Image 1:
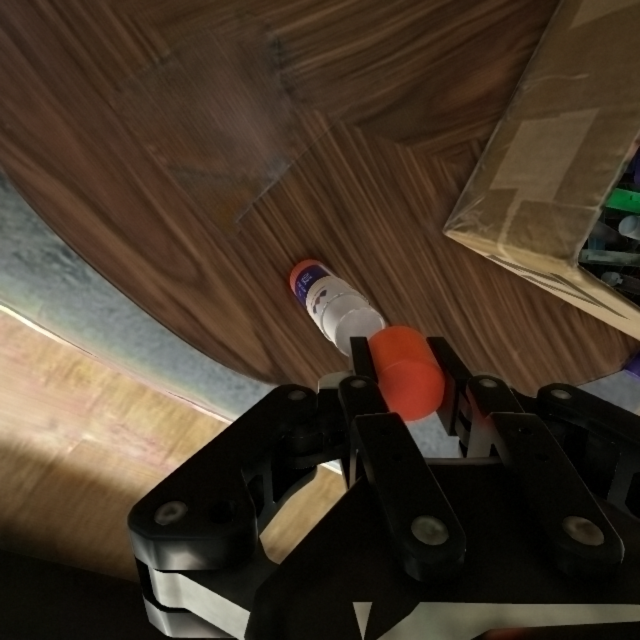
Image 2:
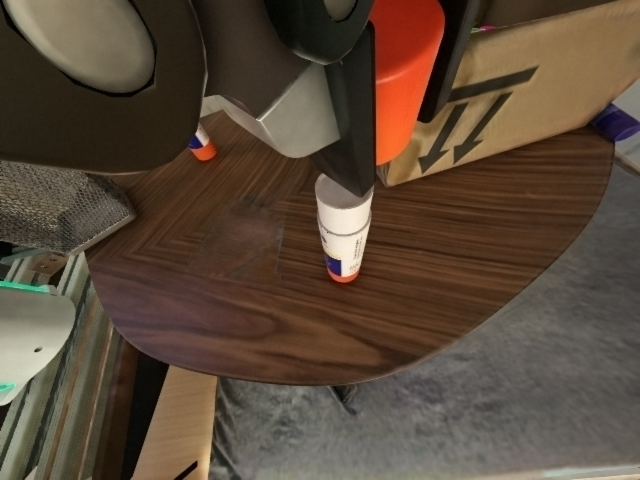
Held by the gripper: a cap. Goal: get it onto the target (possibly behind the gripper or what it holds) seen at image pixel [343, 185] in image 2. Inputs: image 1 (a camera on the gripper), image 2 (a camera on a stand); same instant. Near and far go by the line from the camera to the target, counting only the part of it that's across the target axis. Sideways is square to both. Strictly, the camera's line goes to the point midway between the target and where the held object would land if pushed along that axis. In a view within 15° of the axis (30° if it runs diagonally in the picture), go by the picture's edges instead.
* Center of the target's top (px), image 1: (360, 333)
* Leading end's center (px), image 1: (395, 355)
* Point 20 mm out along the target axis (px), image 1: (377, 351)
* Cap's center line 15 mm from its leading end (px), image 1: (403, 376)
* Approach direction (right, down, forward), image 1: [-0.25, -0.33, 0.91]
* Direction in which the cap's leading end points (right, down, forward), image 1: [-0.03, -0.42, 0.91]
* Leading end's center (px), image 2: (367, 130)
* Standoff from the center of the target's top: 20.4 mm
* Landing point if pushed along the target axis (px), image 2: (361, 178)
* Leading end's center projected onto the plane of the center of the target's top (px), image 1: (376, 337)
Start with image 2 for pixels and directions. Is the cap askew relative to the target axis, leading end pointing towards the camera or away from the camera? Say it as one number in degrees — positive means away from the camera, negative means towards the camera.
13
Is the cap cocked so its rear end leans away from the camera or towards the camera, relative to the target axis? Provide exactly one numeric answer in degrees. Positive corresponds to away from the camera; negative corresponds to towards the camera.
-13
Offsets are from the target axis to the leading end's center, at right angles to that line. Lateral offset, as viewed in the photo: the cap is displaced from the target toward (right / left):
Right
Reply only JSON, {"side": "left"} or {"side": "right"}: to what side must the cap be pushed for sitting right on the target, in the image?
{"side": "left"}
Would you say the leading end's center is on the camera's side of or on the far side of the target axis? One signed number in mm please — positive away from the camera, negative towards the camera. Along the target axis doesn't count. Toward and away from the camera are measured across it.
4.2
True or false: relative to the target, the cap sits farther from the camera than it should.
True
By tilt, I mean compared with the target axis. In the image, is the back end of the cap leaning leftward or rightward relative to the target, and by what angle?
Leftward, 4°
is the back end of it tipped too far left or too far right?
left
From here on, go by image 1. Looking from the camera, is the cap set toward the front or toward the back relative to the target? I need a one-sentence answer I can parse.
It is set toward the back.
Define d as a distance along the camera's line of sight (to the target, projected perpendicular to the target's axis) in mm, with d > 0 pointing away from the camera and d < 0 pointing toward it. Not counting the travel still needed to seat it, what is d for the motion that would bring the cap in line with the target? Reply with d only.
-7.1
